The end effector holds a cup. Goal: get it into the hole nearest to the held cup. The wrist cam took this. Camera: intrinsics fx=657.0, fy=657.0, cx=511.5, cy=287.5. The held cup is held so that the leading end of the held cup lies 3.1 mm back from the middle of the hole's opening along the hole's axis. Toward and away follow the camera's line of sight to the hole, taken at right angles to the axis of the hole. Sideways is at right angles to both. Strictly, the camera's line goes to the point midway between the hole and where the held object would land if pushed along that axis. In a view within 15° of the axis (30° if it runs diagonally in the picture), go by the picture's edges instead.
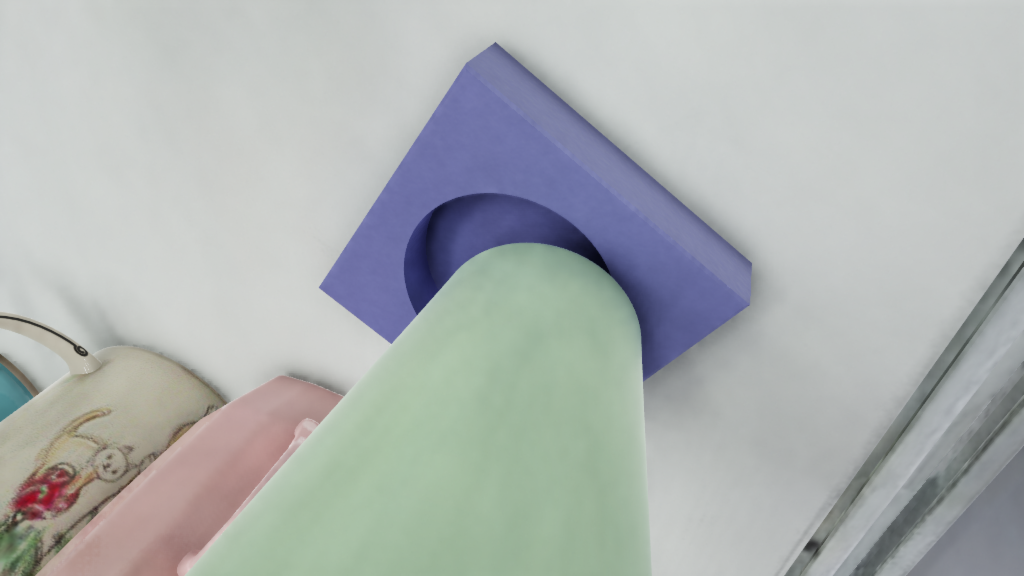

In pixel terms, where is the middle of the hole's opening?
(505, 295)

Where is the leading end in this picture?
(539, 328)

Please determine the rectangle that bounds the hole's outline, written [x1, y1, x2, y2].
[403, 193, 616, 382]

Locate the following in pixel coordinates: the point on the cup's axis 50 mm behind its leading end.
(495, 448)

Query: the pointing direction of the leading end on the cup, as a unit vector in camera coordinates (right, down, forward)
[0.25, -0.53, 0.81]

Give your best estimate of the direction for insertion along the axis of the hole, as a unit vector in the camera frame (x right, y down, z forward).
[0.31, -0.53, 0.79]

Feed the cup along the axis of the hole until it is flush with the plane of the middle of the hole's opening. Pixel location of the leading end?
(542, 322)

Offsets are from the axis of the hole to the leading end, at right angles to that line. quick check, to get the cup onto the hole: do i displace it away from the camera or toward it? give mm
toward the camera, 2 mm

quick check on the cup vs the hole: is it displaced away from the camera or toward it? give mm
away from the camera, 2 mm

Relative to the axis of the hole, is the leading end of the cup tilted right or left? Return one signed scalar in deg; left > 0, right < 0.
3.2

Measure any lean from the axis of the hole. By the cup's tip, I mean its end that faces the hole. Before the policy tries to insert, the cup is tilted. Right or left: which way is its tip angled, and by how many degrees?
Left, 3.2 degrees

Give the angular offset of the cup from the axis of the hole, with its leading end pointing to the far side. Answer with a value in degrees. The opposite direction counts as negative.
2.1

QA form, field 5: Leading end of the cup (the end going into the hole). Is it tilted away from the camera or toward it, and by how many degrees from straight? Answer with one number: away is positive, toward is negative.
2.1°
